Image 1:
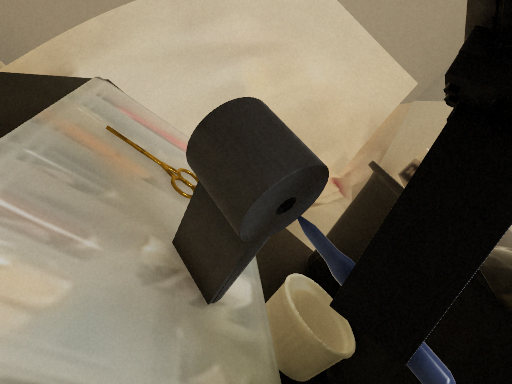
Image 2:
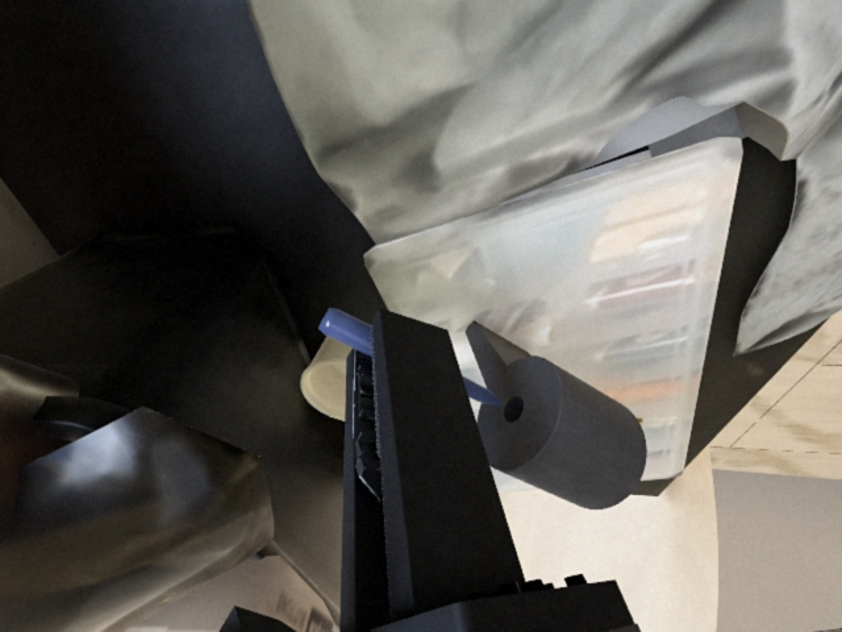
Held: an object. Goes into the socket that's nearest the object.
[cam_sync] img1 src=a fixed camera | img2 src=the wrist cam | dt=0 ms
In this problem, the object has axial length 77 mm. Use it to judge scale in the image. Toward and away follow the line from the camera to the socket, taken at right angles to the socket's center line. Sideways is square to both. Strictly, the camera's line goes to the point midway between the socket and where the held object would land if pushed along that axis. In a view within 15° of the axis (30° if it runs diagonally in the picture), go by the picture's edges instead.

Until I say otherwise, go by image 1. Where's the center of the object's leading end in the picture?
(298, 217)

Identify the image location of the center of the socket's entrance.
(286, 206)

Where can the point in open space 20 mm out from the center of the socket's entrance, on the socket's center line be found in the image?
(315, 240)

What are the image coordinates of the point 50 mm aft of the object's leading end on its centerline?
(385, 317)

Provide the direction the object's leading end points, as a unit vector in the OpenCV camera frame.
[-0.58, -0.71, 0.41]

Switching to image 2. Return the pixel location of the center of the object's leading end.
(500, 403)

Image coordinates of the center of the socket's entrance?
(513, 409)

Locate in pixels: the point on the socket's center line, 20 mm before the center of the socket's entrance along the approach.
(475, 389)

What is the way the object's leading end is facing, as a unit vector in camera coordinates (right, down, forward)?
[0.85, 0.45, 0.27]

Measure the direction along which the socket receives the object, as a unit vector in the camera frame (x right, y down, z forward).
[0.84, 0.47, 0.29]

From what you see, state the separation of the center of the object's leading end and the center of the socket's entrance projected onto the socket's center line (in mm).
8 mm

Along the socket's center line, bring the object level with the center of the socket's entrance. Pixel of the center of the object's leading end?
(515, 411)

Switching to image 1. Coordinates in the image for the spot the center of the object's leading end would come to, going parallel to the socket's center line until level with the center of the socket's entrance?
(287, 203)

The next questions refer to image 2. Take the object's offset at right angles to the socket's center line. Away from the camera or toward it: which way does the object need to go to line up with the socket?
away

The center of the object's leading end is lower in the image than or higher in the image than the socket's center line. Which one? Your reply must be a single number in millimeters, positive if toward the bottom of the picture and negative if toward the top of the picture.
1

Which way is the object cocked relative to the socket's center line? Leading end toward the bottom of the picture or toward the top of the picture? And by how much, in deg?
up, 1 deg

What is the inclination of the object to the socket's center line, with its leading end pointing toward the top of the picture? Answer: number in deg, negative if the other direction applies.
1

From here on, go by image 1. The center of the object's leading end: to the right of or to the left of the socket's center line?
right

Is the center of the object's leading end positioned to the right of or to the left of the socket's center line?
right
